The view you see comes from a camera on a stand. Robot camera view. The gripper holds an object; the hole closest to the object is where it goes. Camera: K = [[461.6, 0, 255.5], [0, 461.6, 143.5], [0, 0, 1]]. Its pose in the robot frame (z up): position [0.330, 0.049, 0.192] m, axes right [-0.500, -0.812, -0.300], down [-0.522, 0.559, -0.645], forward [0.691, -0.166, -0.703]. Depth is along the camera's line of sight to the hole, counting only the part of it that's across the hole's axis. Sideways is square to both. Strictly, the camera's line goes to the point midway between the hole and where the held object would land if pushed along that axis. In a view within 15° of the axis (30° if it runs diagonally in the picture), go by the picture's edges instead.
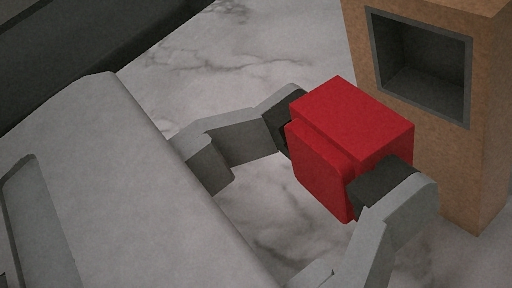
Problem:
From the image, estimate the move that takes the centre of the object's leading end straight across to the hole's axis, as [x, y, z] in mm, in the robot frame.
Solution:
[5.9, 0.9, 2.4]
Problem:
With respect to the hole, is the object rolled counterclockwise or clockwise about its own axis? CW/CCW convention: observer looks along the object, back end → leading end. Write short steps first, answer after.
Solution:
Across its leading end, its midline runs from [341, 111] to [413, 163]
Matched to the hole, that would run from [341, 112] to [413, 162]
So it's rolled about 2° clockwise
Answer: clockwise
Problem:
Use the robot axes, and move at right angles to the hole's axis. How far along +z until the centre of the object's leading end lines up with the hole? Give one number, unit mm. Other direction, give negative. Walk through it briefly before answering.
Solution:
Move toward the bottom of the picture ≈ -6.3 mm, along [-0.81, -0.13, -0.57]
Move to the far side ≈ 1.4 mm, along [0.56, 0.09, -0.82]
z: -6.3 × -0.57 + 1.4 × -0.82 = 2.4 mm
Answer: +2.4
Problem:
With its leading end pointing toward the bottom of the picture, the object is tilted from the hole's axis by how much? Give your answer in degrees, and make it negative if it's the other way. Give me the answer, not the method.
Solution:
+9
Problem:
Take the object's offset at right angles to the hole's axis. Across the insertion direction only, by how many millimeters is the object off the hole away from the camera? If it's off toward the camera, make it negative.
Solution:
-1.4 mm
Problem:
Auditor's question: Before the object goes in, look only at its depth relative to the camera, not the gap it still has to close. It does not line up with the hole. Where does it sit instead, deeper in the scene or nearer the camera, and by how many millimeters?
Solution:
Nearer the camera, 1.4 mm
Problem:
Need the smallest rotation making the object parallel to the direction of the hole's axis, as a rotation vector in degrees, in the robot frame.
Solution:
[-6, -1, 7]
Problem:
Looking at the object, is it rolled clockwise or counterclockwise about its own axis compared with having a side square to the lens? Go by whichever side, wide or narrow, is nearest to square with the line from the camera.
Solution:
counterclockwise
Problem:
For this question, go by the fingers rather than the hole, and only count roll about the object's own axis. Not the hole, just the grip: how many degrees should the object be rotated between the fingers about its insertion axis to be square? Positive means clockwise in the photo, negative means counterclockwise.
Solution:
-2°
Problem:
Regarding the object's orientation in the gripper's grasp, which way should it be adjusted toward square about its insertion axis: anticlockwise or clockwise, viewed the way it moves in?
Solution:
Anticlockwise
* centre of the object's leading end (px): [374, 135]
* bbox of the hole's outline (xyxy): [370, 12, 465, 123]
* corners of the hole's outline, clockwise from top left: [370, 12], [465, 41], [463, 123], [381, 87]
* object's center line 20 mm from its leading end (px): [324, 169]
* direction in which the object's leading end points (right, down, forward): [0.82, -0.51, 0.26]
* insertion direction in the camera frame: [0.72, -0.63, 0.27]
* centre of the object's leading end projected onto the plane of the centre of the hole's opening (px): [432, 79]
